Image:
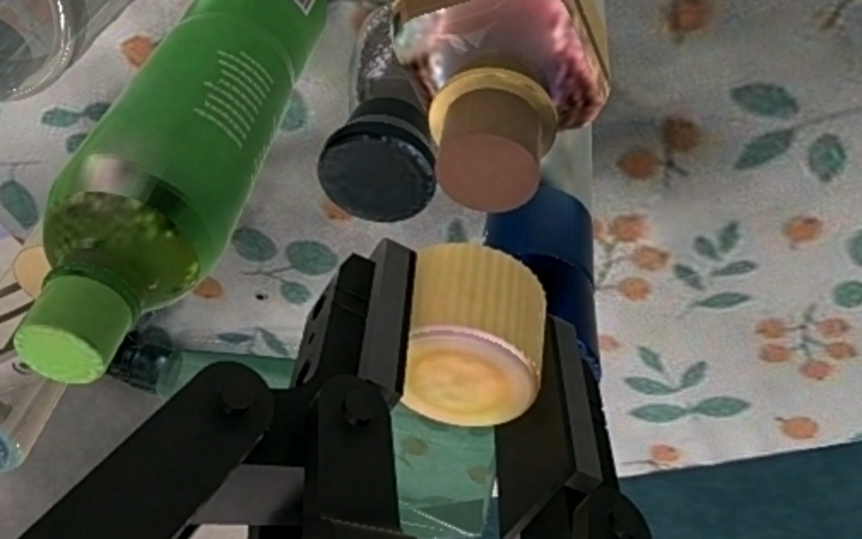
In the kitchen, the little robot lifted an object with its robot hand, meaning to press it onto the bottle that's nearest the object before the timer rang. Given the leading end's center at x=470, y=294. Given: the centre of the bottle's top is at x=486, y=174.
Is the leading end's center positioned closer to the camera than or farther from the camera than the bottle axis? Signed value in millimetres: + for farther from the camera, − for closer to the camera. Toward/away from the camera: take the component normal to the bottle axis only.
-3
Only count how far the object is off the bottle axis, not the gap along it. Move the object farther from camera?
Yes
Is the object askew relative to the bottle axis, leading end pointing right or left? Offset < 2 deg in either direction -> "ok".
ok
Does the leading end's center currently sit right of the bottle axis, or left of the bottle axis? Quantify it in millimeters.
0 mm
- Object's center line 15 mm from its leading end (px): x=460, y=359
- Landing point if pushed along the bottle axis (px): x=486, y=164
